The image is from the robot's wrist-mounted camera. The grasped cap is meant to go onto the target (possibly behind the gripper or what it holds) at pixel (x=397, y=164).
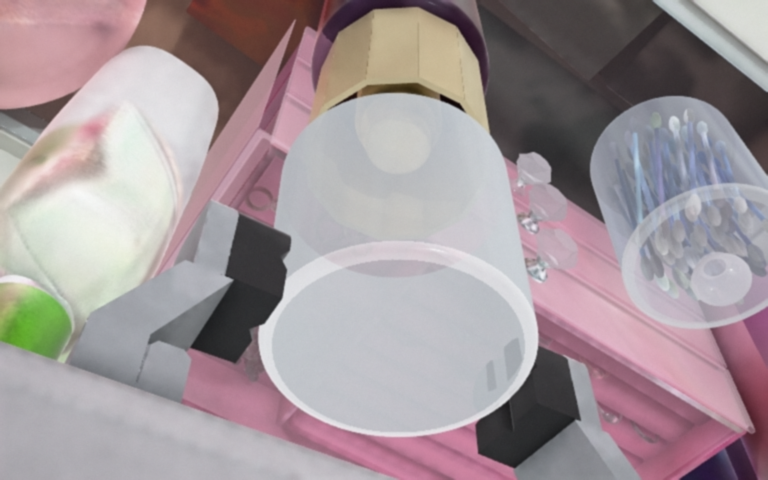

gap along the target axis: 11.7 mm

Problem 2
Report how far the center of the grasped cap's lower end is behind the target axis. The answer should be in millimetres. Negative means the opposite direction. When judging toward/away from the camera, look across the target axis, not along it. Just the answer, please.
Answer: 0.4

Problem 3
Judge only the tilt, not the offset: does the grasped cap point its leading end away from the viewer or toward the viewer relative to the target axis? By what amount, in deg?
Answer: 5° toward

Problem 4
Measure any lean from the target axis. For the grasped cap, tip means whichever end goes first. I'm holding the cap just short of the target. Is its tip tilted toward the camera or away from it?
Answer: Toward the camera.

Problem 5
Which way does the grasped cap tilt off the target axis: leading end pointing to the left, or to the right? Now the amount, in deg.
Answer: 2° left
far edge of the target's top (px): (394, 242)
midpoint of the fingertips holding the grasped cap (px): (390, 303)
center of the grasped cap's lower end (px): (394, 192)
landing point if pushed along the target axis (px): (395, 165)
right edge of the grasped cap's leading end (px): (507, 195)
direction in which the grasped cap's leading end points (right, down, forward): [0.01, -0.64, 0.77]
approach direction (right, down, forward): [0.03, -0.58, 0.82]
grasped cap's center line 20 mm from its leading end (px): (394, 253)
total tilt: 5°
